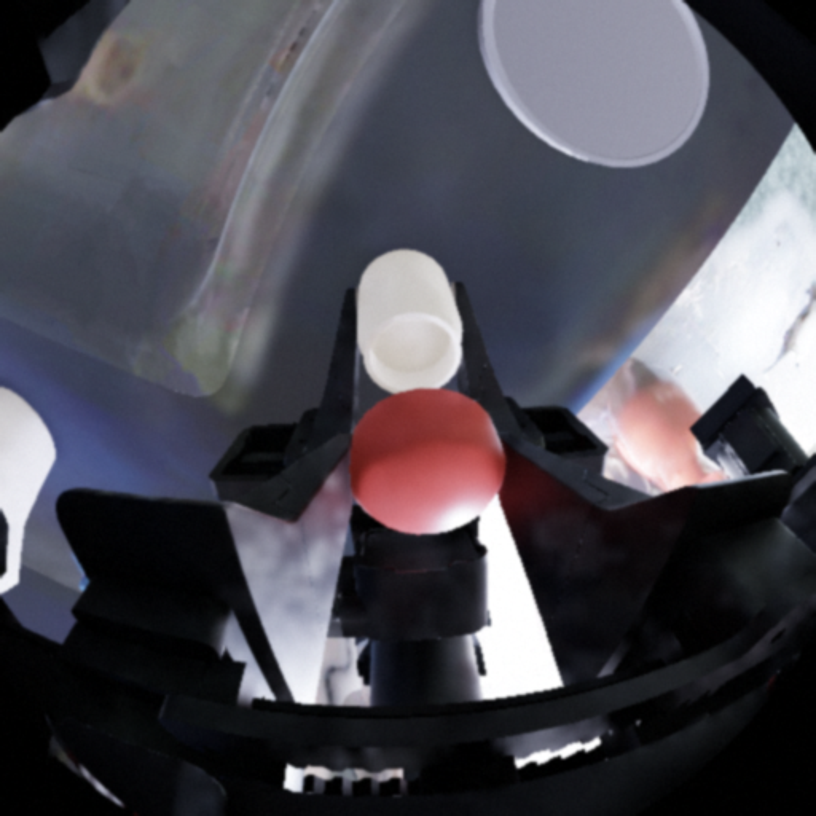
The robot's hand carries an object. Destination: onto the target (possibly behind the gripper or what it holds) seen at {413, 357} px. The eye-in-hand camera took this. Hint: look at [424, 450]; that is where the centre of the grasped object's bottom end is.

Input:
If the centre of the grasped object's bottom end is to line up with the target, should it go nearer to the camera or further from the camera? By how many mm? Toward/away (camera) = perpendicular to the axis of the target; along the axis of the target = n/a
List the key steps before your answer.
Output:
Leading end at [424, 450], target at [413, 357]
Gap along the axis ≈ 36.6 mm
Pushed straight on, it lands at [414, 375]
Its miss has a component of 18.3 px further from the camera
Scale that way ≈ 2.35 px/mm
Offset = 18.3 / 2.35 = 7.8 mm
So: 7.8 mm nearer
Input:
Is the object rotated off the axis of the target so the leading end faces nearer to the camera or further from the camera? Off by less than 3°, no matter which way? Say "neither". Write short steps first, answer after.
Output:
If it were straight, the object would be seen about 47° from end-on
It's seen about 41° from end-on
Its back end leans 47 - 41 = 6° nearer to the camera, so its leading end points further from the camera
So: further
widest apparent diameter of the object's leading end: 146 px
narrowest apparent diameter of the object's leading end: 111 px
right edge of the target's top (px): [462, 350]
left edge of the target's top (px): [364, 363]
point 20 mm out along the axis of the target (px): [417, 392]
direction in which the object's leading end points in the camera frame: [-0.06, -0.57, 0.82]
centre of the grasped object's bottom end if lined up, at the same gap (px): [422, 430]
